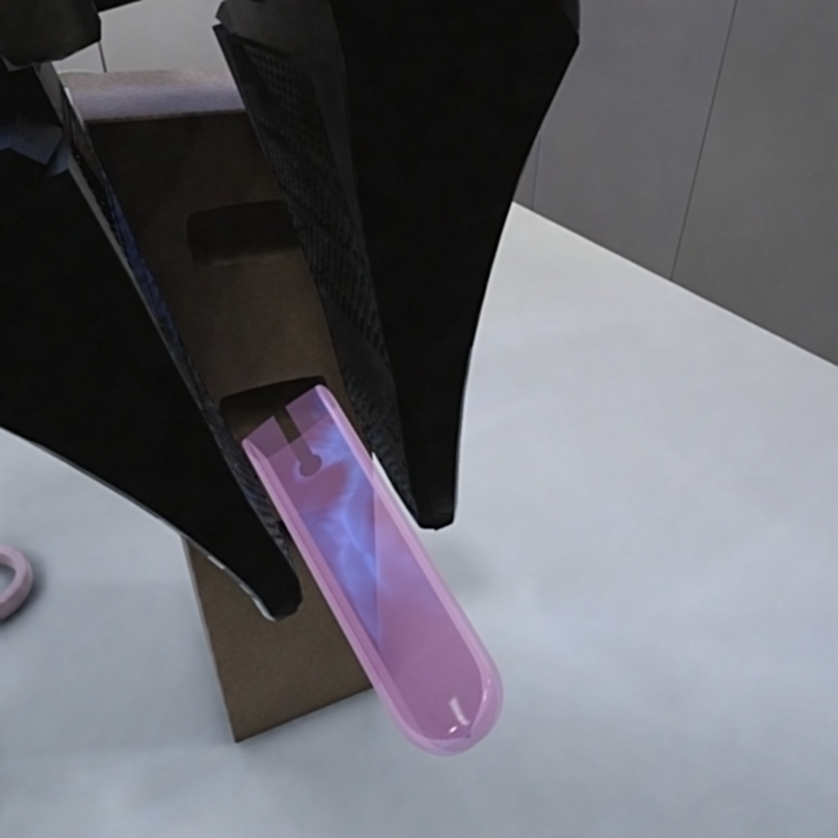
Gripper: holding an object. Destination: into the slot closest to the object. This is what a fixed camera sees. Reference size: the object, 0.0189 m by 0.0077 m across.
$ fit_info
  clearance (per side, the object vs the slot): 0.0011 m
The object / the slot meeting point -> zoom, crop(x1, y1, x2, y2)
crop(100, 280, 500, 680)
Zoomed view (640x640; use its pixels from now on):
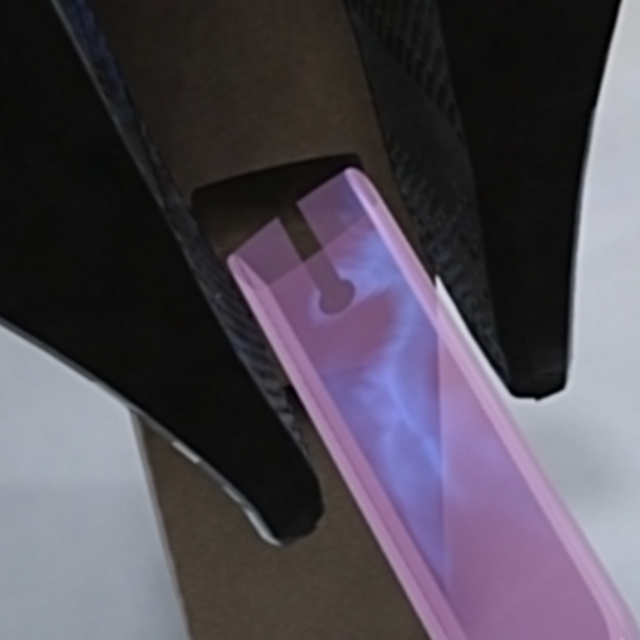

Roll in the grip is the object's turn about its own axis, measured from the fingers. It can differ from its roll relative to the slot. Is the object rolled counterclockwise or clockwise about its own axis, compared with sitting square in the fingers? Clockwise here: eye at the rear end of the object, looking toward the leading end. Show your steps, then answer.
Across its leading end, its midline runs from [239, 278] to [369, 182]
Square in the fingers, that would run from [229, 264] to [377, 196]
So it's rolled about 15° counterclockwise
So: Counterclockwise

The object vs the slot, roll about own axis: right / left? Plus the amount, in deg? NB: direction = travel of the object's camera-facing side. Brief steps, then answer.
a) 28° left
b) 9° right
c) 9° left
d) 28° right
Across its leading end, its midline runs from [239, 278] to [369, 182]
Matched to the slot, that would run from [224, 249] to [380, 210]
So it's rolled about 28° left
So: a

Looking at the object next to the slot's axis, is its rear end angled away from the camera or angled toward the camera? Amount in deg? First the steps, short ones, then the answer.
If it were straight, the object would be seen about 37° from end-on
It's seen about 38° from end-on
Its rear end leans 38 - 37 = 1° away from the camera, so its leading end points toward the camera
So: Away, 1°

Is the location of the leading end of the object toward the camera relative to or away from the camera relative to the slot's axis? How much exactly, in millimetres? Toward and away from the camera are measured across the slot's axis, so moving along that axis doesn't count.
Away, 1.8 mm

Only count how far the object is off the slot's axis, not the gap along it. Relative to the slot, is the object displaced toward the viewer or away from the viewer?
Away from the viewer

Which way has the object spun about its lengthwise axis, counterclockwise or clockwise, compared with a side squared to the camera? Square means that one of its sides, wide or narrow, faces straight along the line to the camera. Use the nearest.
Counterclockwise
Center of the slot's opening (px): [281, 200]
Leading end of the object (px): [304, 229]
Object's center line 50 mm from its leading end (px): [485, 546]
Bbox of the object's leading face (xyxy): [228, 168, 378, 289]
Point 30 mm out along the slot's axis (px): [365, 351]

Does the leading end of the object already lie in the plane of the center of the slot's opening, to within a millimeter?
No
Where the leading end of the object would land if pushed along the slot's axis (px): [292, 208]
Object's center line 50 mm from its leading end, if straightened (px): [481, 539]
